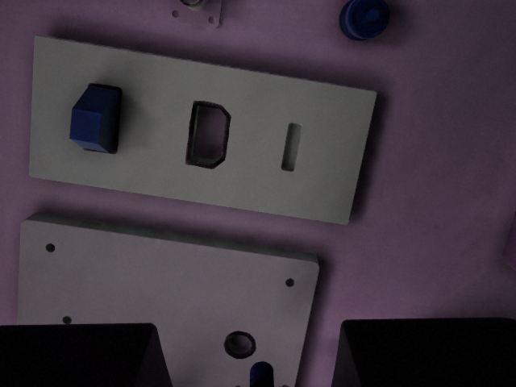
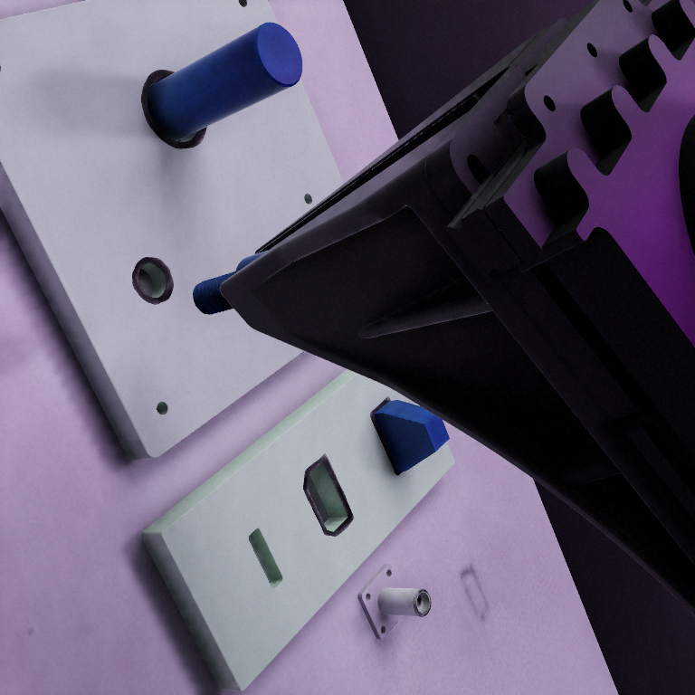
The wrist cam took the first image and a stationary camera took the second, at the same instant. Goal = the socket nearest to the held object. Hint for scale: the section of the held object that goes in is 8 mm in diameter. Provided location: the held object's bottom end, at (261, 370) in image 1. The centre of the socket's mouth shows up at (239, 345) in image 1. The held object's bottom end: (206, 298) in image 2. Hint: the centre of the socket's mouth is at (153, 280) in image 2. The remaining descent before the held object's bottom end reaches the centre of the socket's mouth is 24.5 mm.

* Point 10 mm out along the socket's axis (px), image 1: (239, 360)
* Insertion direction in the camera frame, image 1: [-0.01, -0.27, 0.96]
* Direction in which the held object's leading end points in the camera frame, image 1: [0.01, -0.27, 0.96]
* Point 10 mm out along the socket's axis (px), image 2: (177, 272)
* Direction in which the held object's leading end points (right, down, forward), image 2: [-0.74, 0.15, 0.65]
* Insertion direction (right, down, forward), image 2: [-0.73, 0.15, 0.66]
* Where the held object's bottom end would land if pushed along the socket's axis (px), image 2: (144, 315)
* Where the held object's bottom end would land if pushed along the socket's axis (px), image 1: (260, 332)
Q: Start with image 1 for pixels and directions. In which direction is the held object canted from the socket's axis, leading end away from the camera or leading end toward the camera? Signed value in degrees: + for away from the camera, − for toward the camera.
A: 0
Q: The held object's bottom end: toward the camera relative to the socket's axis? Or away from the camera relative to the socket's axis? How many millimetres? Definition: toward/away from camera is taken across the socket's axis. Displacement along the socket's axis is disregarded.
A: Toward, 6 mm
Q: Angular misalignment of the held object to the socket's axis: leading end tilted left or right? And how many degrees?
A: Right, 1 degree
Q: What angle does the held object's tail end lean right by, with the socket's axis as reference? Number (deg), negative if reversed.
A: -1
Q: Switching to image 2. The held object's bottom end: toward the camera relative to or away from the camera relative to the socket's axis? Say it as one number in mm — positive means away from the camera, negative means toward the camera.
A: -6
